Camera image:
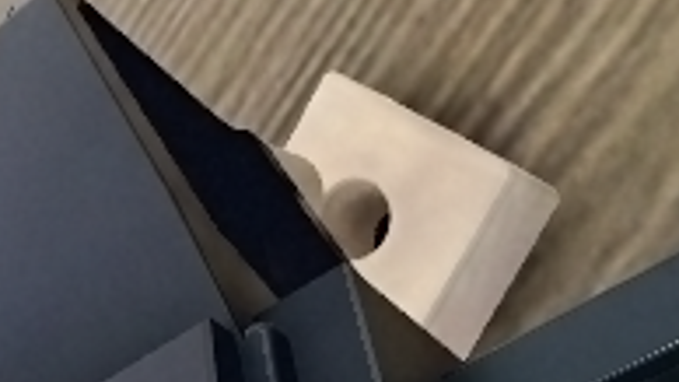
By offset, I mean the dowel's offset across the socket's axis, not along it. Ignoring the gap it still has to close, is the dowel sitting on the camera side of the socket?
Yes
